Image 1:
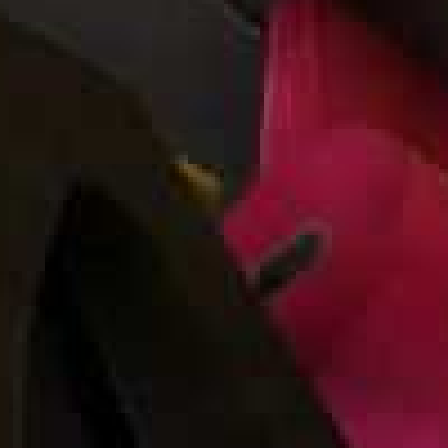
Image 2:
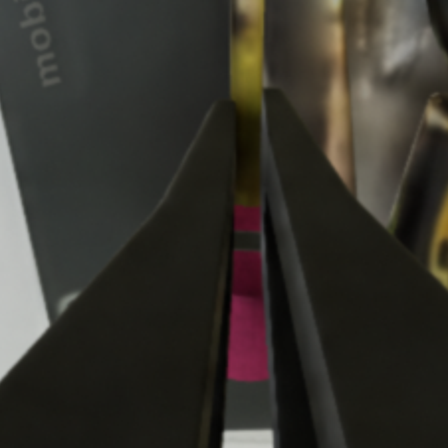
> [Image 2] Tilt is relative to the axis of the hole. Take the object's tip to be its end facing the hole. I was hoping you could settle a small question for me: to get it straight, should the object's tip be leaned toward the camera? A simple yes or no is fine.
Yes
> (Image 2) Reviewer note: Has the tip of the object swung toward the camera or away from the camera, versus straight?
The tip has swung 3° away from the camera.
